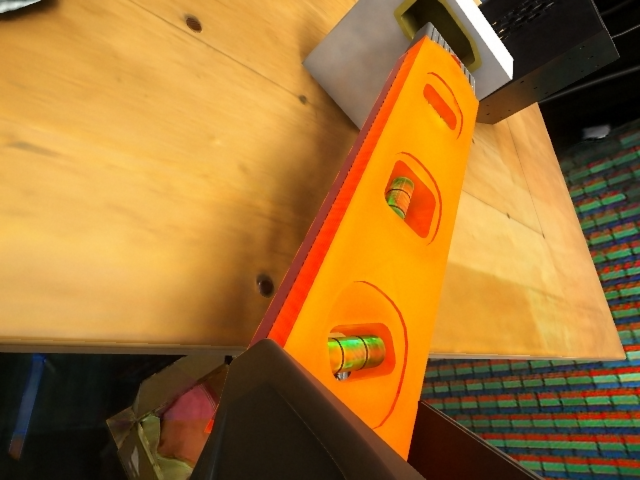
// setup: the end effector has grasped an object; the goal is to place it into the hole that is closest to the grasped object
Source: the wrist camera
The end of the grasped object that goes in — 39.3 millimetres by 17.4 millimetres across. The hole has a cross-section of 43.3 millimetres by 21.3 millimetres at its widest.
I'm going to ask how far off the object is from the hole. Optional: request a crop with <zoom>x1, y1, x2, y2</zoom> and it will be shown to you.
<zoom>250, 0, 590, 340</zoom>
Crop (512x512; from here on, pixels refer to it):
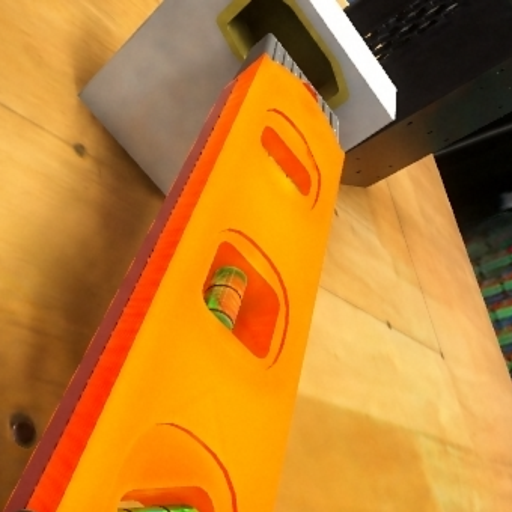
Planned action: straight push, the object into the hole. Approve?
Not yet. Tilt the object's tail end 4.5° closer to the camera, pivoting on its leading end. Move the object 7.3 mm left and 4.9 mm closer to the camera. Then push it straight in.
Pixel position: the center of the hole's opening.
[284, 57]
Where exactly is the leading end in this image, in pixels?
[296, 84]
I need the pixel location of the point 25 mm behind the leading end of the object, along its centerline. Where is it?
[284, 117]
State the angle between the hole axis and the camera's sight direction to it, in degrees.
17.6
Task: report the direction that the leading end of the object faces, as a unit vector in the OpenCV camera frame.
[0.35, -0.71, 0.61]
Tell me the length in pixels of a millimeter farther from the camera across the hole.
3.2
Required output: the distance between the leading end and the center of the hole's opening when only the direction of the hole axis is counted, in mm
6.0
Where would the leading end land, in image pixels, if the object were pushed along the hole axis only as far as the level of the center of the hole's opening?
[298, 78]
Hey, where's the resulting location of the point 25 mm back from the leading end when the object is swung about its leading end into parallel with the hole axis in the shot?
[286, 111]
